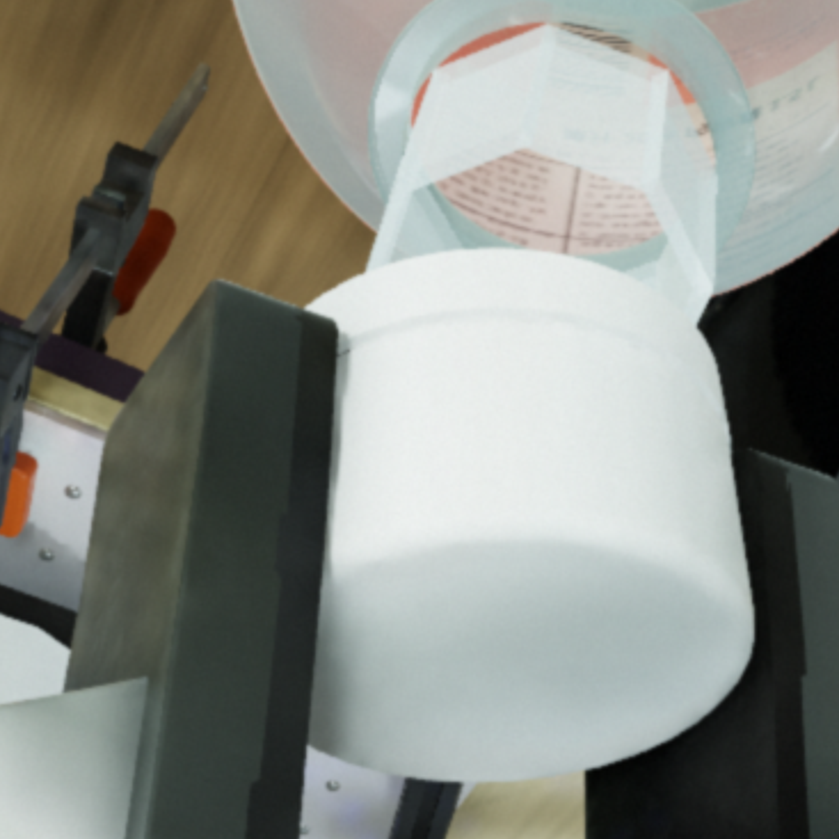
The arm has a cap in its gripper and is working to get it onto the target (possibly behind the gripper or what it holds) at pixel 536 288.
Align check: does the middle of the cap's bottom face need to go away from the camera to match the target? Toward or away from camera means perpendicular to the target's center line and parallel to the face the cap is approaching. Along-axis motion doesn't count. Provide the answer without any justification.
no

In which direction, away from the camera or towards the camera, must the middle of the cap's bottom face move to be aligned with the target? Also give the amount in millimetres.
towards, 2 mm

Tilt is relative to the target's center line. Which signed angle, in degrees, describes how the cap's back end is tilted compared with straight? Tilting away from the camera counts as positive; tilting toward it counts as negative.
+10°

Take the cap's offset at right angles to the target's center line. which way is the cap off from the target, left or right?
left

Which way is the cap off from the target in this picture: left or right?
left

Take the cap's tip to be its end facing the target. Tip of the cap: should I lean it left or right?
Right.

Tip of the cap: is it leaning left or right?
Left.
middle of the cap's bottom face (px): (491, 411)
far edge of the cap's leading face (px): (459, 545)
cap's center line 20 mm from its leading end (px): (500, 669)
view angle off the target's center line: 34 degrees
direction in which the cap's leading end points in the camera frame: [-0.10, -0.77, 0.63]
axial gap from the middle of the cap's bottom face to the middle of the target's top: 13 mm
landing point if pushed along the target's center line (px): (513, 305)
